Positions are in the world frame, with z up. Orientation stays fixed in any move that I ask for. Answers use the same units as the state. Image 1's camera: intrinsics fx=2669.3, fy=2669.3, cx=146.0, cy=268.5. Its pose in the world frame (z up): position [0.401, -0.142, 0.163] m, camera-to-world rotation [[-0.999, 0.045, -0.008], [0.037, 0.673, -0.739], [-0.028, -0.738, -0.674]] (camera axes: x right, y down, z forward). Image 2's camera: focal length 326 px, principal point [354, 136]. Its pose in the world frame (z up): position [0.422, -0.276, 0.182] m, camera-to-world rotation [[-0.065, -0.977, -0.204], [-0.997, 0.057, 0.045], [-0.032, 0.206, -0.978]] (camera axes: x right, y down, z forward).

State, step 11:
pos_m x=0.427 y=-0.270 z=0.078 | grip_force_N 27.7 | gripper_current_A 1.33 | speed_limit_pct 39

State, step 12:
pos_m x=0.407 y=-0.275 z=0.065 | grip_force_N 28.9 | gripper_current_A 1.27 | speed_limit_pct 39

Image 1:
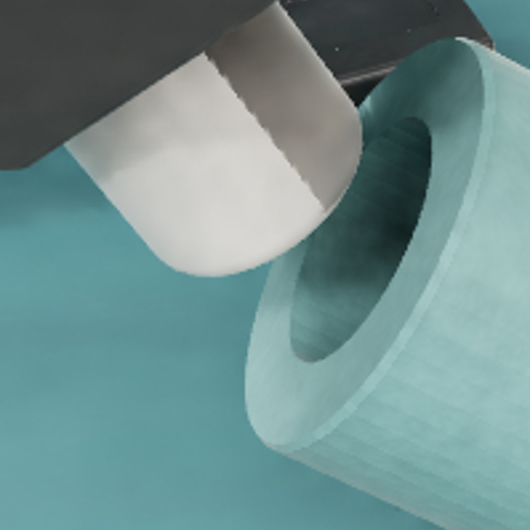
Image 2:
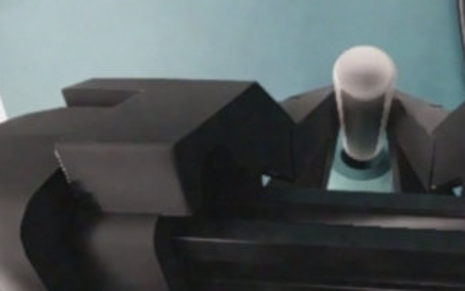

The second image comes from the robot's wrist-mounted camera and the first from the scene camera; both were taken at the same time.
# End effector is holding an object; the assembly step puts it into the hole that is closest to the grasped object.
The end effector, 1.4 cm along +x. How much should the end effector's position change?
x=0.014 y=0.000 z=0.000

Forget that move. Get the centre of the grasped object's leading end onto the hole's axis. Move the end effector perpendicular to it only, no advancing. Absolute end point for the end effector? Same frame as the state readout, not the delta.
x=0.407 y=-0.275 z=0.065
